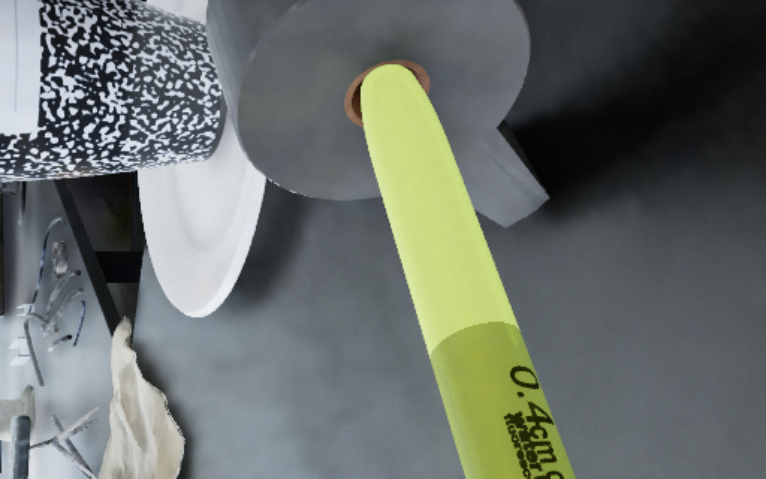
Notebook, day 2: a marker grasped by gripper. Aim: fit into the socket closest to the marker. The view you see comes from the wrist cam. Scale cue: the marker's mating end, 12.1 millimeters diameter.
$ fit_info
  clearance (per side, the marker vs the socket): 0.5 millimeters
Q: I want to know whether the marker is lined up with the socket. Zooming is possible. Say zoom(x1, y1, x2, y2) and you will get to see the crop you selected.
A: zoom(160, 0, 540, 380)
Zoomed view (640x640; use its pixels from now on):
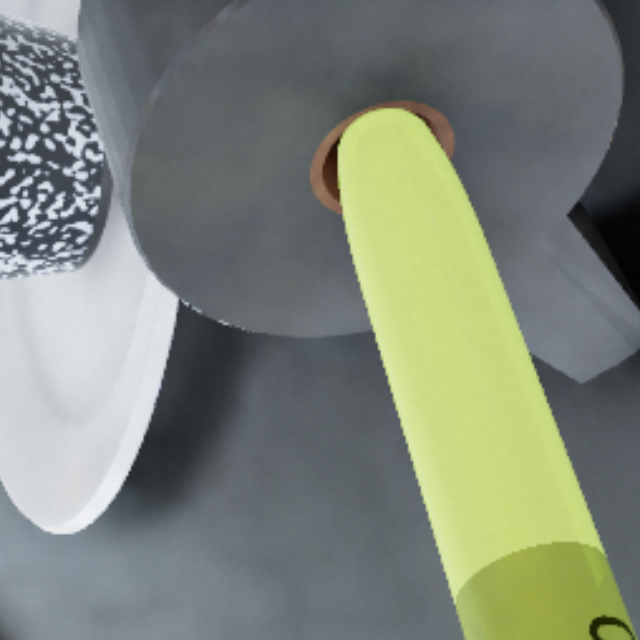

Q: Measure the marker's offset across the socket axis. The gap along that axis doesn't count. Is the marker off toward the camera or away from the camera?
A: toward the camera

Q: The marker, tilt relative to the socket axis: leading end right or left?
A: Right
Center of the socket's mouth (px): (383, 161)
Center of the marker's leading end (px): (381, 138)
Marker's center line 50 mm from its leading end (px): (527, 574)
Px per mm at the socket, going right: 9.7
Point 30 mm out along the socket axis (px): (484, 376)
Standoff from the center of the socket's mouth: 4.7 mm
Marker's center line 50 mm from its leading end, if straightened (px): (577, 553)
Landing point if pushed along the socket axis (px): (366, 107)
